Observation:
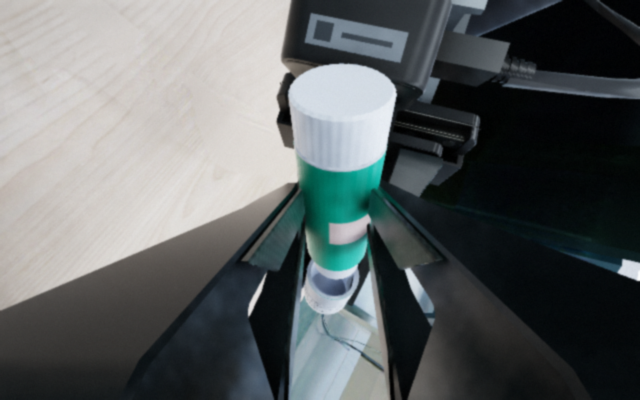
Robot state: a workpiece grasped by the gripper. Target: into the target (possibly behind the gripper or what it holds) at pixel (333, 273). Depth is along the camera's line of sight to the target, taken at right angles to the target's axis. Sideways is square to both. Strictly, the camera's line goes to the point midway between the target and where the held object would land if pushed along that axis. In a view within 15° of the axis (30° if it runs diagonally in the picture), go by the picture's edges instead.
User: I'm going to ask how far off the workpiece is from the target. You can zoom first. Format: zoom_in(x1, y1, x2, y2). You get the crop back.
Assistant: zoom_in(210, 140, 450, 380)
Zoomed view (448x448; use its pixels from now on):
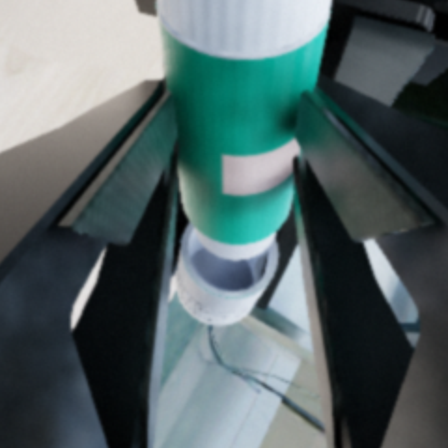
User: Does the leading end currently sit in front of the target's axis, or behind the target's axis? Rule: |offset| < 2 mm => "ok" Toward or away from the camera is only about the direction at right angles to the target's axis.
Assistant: behind
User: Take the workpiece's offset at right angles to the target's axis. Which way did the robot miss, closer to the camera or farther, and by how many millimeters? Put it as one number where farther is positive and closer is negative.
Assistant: +3 mm
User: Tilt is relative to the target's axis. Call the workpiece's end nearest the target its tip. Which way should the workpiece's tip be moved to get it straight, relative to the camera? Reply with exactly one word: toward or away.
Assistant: away
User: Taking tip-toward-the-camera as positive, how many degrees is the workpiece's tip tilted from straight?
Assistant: 2 degrees
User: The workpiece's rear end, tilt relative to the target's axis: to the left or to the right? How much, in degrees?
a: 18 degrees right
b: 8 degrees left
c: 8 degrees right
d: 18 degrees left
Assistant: b
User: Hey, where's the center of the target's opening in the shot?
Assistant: (230, 248)
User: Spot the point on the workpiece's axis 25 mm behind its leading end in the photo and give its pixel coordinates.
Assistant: (237, 161)
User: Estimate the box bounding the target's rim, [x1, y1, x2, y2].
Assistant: [187, 208, 272, 291]
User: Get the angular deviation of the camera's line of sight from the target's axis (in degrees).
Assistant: 21
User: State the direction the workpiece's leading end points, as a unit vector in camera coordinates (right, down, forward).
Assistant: [0.03, 0.63, 0.78]
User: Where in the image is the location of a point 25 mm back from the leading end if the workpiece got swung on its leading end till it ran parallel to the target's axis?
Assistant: (253, 170)
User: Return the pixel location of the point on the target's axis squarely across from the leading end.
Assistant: (236, 232)
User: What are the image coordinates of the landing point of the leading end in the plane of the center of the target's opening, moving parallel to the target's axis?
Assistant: (229, 236)
